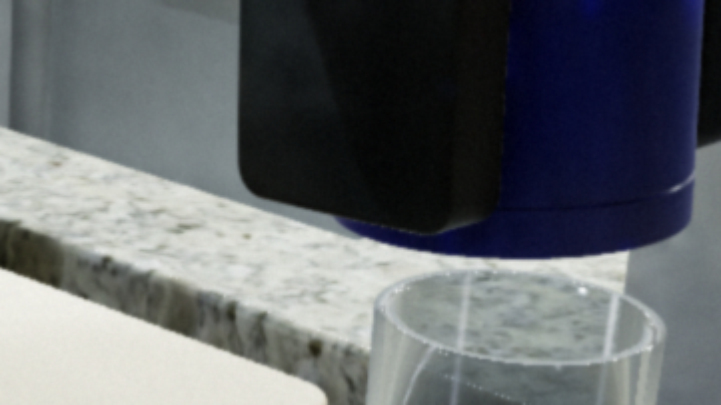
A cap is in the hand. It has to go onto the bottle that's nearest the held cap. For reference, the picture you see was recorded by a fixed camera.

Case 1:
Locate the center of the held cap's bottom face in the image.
(509, 212)

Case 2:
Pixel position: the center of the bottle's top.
(519, 316)

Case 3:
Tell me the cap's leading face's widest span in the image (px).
362 px

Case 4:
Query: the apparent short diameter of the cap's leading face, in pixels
89 px

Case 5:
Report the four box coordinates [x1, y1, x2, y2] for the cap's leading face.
[329, 170, 691, 261]

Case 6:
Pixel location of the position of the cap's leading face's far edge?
(515, 171)

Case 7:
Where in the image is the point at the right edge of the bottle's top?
(667, 331)

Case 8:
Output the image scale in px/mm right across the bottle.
11.6

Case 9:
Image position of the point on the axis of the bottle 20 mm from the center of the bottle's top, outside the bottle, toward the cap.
(546, 86)

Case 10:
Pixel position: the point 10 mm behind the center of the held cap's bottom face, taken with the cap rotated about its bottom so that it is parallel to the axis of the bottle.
(522, 96)

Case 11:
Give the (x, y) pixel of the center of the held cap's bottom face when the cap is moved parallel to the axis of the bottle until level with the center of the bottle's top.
(498, 311)

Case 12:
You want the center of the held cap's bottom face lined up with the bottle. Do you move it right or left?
right

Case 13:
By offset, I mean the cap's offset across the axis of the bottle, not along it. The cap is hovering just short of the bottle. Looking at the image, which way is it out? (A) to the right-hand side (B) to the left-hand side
B

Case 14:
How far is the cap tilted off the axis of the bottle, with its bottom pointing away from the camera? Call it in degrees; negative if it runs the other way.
-2

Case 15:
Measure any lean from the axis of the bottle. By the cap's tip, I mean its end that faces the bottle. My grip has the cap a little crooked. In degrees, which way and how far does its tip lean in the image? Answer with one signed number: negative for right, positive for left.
-4°

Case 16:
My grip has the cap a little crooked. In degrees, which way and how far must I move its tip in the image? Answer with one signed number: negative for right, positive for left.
4°
